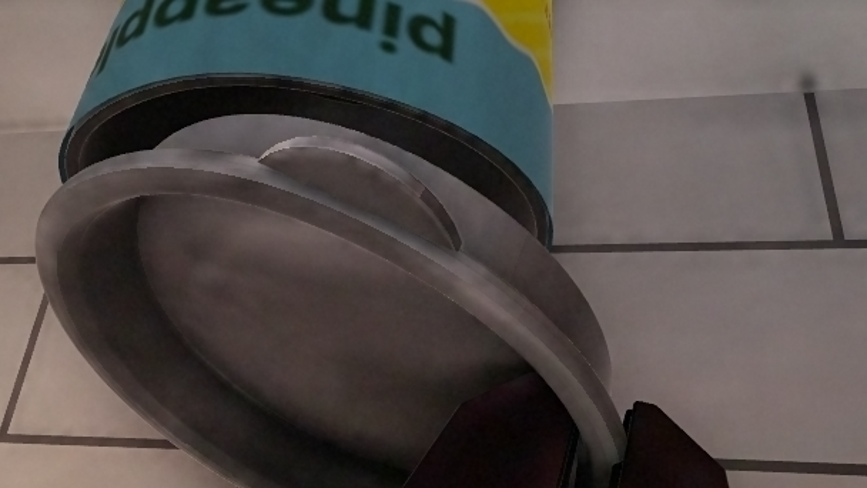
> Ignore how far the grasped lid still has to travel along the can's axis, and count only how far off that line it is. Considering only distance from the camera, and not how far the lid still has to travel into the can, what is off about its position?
It is too close to the camera
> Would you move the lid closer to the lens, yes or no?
No
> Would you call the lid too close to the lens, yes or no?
Yes
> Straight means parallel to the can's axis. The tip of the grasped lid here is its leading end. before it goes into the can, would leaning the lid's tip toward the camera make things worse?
no
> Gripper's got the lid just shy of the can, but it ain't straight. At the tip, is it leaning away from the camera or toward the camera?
Away
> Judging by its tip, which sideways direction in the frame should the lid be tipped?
Left
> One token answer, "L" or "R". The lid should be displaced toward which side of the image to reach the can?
L
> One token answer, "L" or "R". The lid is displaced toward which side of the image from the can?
R
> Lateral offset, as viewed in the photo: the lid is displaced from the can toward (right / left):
Right
